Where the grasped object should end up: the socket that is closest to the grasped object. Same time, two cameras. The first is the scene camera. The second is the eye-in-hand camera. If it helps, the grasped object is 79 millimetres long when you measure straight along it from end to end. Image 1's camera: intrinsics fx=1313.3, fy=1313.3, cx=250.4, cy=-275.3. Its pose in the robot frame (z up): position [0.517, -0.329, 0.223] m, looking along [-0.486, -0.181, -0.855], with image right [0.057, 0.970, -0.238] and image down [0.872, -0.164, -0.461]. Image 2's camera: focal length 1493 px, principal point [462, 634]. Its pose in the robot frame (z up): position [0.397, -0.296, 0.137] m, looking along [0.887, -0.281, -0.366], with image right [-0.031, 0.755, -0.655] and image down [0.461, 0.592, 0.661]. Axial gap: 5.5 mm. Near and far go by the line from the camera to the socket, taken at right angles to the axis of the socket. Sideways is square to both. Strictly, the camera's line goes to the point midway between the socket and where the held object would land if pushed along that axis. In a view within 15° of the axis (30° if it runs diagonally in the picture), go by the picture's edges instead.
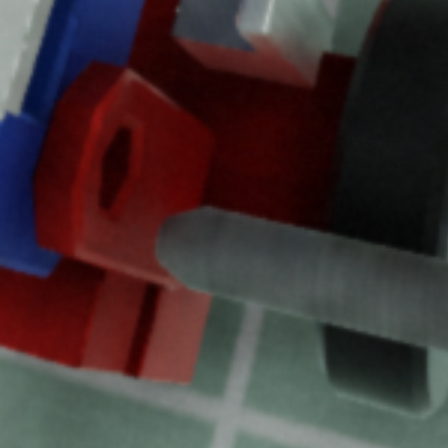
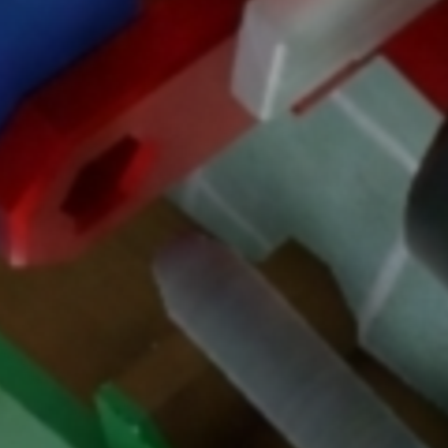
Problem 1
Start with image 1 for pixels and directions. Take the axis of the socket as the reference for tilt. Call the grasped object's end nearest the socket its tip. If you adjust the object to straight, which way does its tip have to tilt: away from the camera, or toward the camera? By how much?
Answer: Toward the camera, 2 degrees

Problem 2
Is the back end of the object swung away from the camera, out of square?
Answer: No

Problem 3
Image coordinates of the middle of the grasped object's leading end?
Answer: [163, 238]

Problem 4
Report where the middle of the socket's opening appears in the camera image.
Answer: [122, 167]

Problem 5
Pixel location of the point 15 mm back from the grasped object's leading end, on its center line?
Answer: [300, 271]

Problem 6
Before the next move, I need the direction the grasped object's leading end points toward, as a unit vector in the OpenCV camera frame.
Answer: [-0.94, -0.08, 0.34]

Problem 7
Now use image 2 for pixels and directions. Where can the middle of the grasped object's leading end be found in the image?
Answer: [170, 248]

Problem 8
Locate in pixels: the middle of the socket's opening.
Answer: [106, 183]

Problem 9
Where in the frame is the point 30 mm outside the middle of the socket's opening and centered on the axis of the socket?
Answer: [364, 440]

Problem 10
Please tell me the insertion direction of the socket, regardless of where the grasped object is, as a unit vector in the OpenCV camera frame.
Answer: [-0.71, -0.71, 0.00]

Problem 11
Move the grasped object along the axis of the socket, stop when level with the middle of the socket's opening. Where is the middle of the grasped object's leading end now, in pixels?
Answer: [125, 203]

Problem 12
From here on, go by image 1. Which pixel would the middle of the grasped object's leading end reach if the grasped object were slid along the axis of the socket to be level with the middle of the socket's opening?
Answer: [114, 226]
